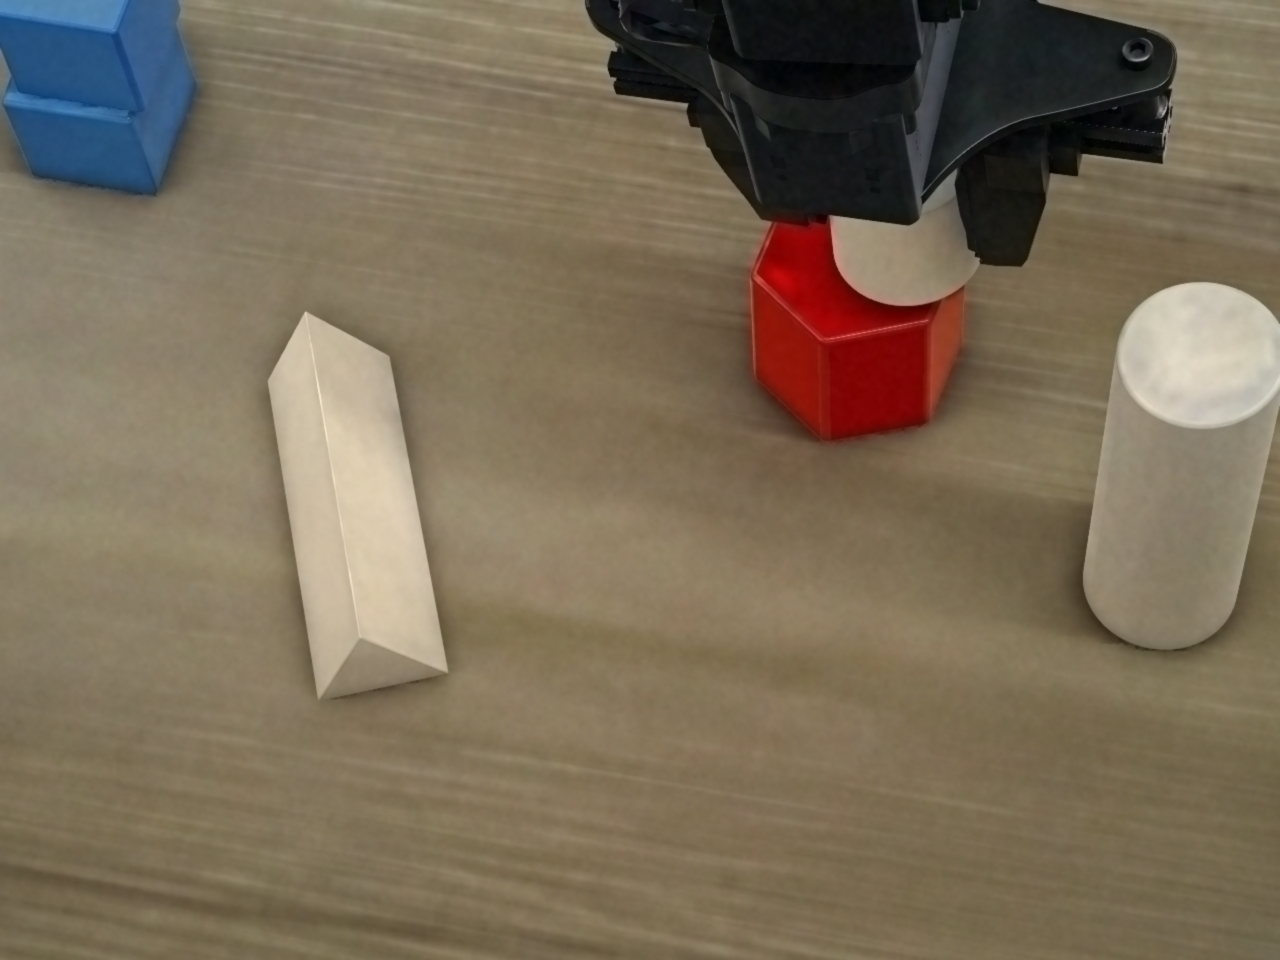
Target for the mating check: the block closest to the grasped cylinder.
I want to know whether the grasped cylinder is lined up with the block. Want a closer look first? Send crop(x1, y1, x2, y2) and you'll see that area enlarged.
crop(580, 0, 1180, 600)
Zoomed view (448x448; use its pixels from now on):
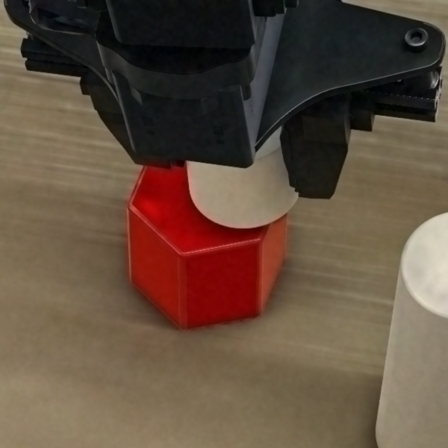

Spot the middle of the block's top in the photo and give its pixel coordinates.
(207, 190)

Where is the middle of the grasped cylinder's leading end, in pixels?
(245, 183)

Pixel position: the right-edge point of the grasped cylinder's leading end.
(302, 180)

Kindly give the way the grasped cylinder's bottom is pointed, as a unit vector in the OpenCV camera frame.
[0.13, 0.54, 0.83]

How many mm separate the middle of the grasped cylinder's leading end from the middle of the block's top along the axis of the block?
5.8 mm

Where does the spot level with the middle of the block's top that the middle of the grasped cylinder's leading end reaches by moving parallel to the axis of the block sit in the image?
(245, 195)

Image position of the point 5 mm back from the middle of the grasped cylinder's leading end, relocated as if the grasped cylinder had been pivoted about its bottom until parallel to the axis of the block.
(245, 173)

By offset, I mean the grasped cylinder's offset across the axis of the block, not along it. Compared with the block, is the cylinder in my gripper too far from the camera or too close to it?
It's too close to the camera.

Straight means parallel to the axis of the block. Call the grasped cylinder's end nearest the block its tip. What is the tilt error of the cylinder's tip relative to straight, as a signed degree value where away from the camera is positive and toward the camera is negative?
-4.3°

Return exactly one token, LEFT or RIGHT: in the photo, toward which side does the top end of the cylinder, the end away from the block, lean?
LEFT

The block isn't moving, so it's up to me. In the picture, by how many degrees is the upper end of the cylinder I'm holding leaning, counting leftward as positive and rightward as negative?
3.1°

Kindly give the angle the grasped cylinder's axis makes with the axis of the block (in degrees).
5.3
